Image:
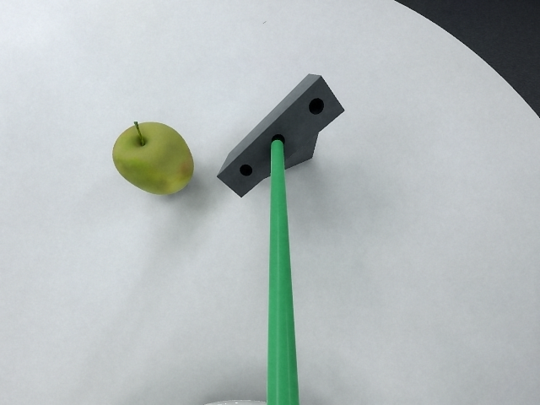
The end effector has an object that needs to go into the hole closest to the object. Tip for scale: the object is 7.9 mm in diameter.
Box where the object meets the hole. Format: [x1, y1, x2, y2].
[230, 100, 330, 200]
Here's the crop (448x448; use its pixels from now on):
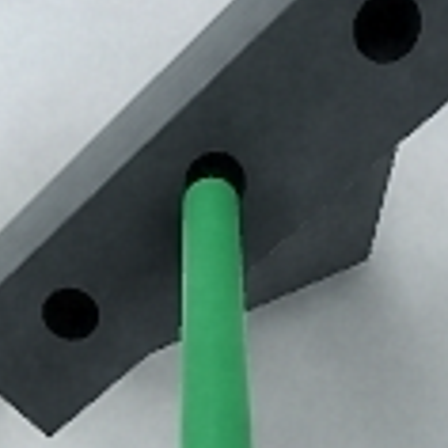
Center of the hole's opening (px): (215, 183)
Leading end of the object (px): (210, 202)
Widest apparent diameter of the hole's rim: 62 px
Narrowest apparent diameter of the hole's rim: 61 px
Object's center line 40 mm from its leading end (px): (214, 377)
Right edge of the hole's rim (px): (246, 181)
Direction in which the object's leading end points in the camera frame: [0.01, -0.70, 0.71]
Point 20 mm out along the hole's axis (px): (217, 227)
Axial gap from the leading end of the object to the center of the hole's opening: 6 mm
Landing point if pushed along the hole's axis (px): (210, 189)
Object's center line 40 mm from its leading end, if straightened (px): (215, 315)
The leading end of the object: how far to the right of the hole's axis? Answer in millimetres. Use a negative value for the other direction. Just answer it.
-1
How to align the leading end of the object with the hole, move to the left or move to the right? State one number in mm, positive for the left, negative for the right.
-1
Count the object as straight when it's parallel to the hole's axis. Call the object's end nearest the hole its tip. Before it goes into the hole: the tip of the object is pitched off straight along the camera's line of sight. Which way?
Toward the lens
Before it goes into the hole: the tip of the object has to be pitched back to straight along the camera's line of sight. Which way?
Away from the lens
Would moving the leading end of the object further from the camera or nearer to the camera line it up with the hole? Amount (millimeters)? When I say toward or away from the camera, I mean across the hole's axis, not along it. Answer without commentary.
Nearer, 1 mm
